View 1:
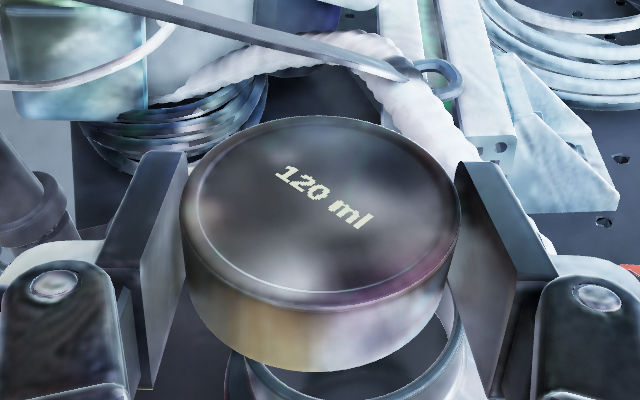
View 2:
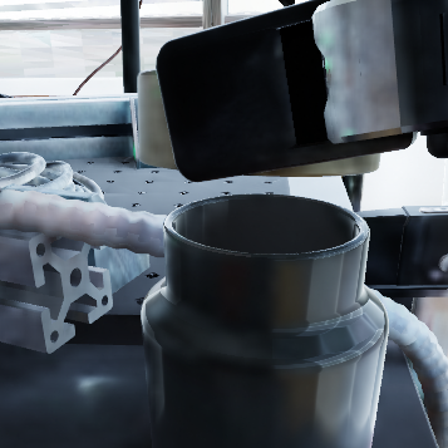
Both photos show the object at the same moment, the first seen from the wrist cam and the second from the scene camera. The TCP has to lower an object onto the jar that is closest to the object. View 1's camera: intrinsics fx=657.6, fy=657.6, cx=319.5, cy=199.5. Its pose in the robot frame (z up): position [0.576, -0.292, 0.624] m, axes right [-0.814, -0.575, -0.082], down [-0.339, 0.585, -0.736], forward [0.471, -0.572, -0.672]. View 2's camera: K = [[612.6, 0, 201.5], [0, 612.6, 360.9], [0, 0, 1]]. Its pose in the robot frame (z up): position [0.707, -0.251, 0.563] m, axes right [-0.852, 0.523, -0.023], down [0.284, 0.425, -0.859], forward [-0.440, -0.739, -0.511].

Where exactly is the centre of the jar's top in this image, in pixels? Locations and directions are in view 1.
(350, 305)

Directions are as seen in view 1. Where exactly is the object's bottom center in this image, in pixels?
(317, 261)

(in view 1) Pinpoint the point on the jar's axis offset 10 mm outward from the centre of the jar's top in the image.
(348, 272)

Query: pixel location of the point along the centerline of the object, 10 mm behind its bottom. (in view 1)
(320, 222)

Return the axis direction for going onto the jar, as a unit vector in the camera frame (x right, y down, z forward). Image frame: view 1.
[0.08, 0.74, 0.67]

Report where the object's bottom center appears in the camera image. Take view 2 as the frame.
(256, 163)

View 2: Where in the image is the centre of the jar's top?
(264, 219)

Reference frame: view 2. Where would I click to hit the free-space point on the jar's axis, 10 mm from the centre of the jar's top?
(265, 173)

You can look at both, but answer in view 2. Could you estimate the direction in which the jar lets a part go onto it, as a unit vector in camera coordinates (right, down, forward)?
[0.02, 0.86, 0.51]

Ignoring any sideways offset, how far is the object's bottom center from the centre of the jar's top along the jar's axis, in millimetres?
13.3 mm

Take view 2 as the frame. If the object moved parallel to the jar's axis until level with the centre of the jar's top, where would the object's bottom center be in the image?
(254, 226)

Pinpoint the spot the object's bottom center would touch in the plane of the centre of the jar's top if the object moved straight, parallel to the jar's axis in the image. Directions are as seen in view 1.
(322, 305)

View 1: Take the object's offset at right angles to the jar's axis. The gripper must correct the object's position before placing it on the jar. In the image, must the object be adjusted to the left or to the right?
To the right

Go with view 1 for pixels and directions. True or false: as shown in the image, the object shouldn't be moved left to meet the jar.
True

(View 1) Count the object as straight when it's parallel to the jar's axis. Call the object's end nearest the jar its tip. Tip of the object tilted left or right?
Left

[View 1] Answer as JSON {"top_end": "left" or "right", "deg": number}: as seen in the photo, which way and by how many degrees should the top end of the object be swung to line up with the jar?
{"top_end": "left", "deg": 8}

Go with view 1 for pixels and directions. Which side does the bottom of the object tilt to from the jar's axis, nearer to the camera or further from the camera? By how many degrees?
0°

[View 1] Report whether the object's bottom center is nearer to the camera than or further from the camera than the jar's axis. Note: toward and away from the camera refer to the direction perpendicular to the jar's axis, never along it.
Further
